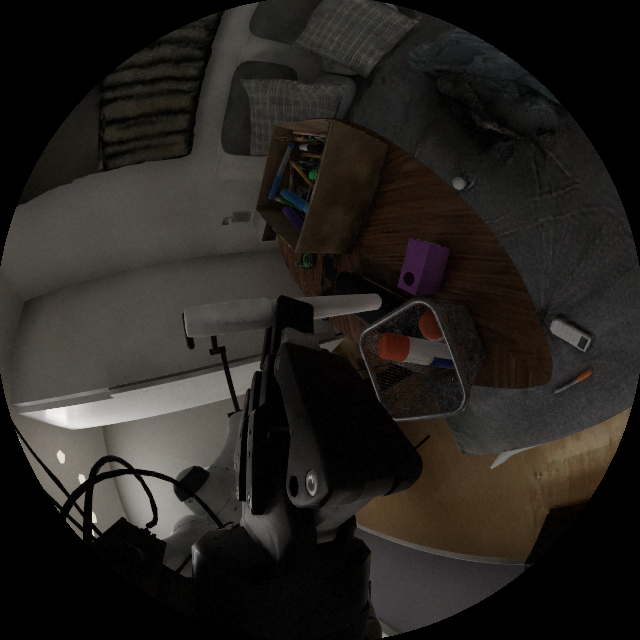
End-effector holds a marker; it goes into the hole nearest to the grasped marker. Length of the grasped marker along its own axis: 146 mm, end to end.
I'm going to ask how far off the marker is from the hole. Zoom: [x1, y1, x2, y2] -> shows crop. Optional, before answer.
[310, 240, 460, 390]
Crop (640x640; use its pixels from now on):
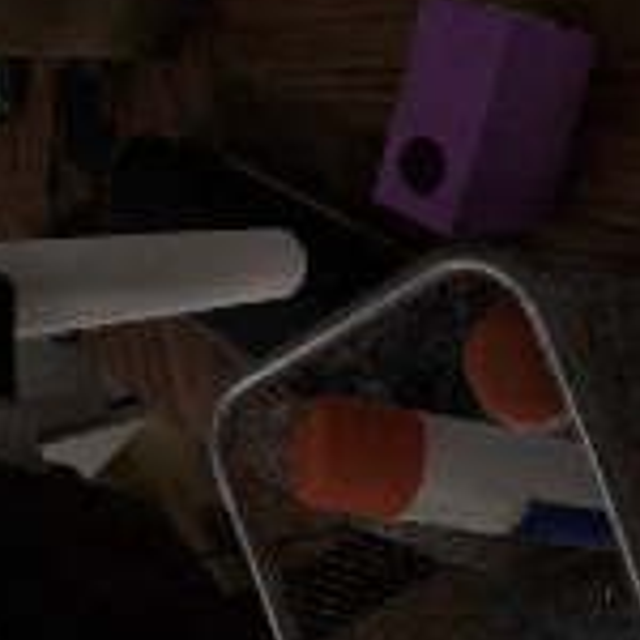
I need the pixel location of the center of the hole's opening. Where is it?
[421, 166]
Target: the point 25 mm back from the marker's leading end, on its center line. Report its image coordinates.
[197, 270]
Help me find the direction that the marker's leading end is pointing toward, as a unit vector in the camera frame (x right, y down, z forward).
[0.78, -0.12, 0.61]
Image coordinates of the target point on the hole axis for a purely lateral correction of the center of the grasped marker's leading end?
[243, 172]
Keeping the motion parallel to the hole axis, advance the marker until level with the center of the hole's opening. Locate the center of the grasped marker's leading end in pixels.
[455, 238]
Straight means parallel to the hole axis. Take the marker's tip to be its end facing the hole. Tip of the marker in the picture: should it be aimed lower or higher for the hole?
higher
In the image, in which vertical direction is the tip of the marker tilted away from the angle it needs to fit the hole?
Down
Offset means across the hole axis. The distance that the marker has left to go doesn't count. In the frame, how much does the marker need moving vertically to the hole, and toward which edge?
18.9 mm, toward the top edge
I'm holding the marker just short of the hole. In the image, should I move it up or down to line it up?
up
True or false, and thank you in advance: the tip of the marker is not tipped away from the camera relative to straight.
False
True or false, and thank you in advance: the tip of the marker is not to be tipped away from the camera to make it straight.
True
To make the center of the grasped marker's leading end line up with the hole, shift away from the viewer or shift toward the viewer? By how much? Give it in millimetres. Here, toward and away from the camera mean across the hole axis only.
8.2 mm away
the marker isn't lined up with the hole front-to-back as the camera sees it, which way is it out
forward, toward the camera
